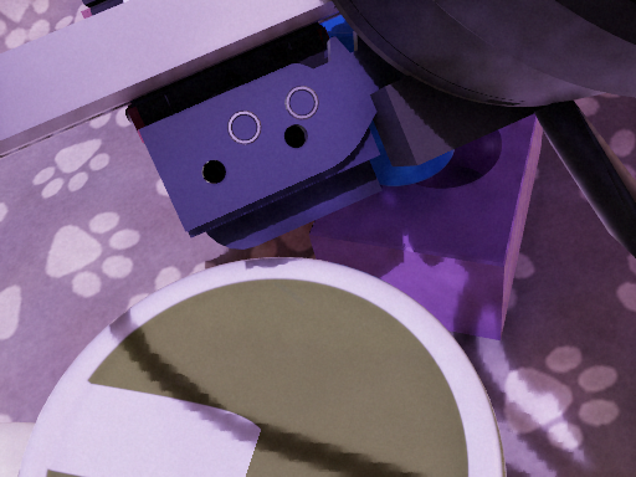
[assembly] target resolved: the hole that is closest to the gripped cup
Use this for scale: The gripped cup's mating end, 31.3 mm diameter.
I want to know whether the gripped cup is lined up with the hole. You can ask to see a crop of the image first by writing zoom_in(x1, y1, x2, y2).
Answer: zoom_in(320, 10, 630, 320)
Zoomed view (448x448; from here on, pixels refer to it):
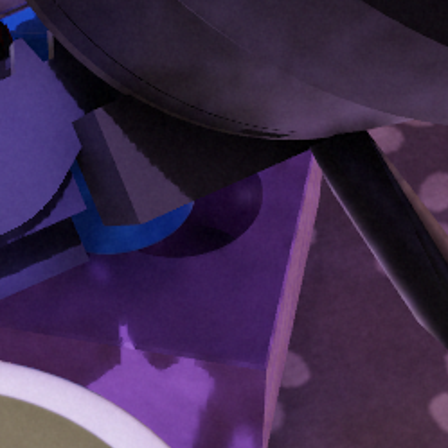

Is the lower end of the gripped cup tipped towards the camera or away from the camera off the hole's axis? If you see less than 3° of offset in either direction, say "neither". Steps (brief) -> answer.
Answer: Lower end at (123, 215)
10 mm back along its center line: (114, 171)
If it were straight, that would be at (119, 179)
The difference has a component of 9.6 px away from the camera
At about 3.83 px/mm, that's 9.6 / 3.83 = 2.5 mm
Its top leans asin(2.5 / 10) = 14° that way, so its lower end points towards the camera
Final answer: Towards

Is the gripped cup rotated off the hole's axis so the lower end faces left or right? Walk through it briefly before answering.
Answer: Lower end at (123, 215)
10 mm back along its center line: (114, 171)
If it were straight, that would be at (119, 179)
The difference has a component of 4.9 px left
At about 5.44 px/mm, that's 4.9 / 5.44 = 0.9 mm
Its top leans asin(0.9 / 10) = 5° that way, so its lower end points right
Final answer: Right

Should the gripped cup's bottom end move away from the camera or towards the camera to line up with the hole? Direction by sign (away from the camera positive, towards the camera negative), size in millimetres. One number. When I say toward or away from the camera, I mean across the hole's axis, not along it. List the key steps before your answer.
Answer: Lower end at (123, 215), hole at (178, 194)
Gap along the axis ≈ 5.2 mm
Pushed straight in, it lands at (125, 233)
Its miss has a component of 33.7 px towards the camera
Scale that way ≈ 3.71 px/mm
Offset = 33.7 / 3.71 = 9.1 mm
Final answer: 9.1

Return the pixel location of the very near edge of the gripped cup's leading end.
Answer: (123, 256)

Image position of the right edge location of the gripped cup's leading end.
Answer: (194, 203)

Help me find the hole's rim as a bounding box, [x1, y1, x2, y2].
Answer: [96, 138, 262, 257]

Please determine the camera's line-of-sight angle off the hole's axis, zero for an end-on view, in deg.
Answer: 44

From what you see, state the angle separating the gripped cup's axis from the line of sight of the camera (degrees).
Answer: 58

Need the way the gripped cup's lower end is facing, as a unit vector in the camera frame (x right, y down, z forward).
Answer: [0.25, 0.76, 0.60]

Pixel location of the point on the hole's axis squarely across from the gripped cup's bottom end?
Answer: (177, 176)

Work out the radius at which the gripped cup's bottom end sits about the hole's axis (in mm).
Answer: 14.1

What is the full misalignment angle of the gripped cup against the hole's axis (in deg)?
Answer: 15
